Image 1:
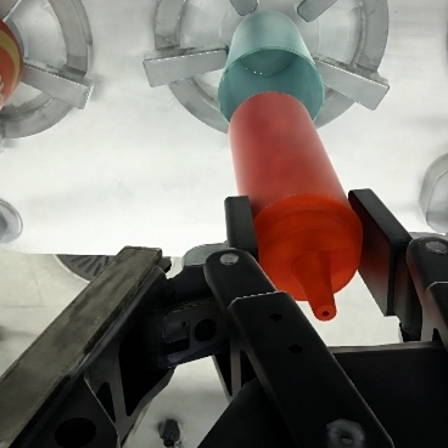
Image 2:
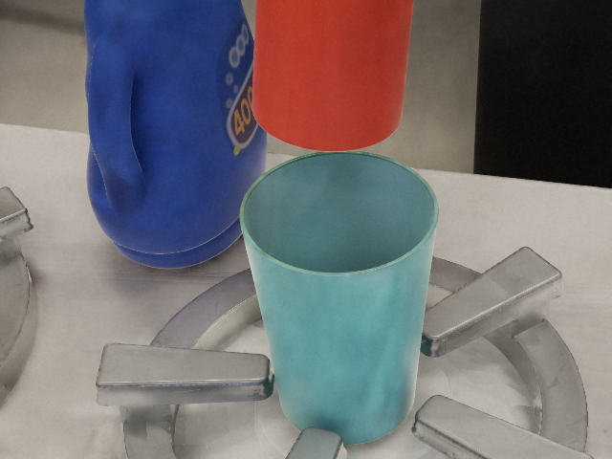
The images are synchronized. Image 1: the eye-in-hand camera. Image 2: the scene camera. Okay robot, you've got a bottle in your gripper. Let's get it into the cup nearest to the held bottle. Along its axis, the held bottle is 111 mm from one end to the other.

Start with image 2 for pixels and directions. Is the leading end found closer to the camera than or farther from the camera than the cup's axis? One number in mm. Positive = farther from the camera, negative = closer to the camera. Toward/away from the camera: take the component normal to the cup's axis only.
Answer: -0.4

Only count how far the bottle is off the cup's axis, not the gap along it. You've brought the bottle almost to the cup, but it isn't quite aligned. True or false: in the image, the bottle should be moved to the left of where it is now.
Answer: False

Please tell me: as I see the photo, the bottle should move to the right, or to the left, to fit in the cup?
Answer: To the right

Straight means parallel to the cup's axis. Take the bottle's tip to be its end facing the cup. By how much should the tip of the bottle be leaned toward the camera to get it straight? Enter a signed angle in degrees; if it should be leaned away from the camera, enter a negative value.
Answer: -4°

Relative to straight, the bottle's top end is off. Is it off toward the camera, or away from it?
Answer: away
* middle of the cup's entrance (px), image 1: (270, 97)
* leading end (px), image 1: (269, 129)
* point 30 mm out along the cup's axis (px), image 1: (273, 129)
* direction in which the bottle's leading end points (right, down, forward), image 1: [-0.01, -0.50, 0.86]
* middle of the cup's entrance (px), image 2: (338, 209)
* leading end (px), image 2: (326, 113)
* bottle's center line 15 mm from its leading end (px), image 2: (330, 56)
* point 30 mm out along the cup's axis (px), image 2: (334, 108)
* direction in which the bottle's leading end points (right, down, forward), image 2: [-0.05, 0.81, 0.59]
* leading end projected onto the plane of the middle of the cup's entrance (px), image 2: (330, 210)
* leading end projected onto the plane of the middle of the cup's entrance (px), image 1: (266, 98)

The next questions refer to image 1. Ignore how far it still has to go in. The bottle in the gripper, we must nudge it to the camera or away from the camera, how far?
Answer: To the camera, 0.7 mm.
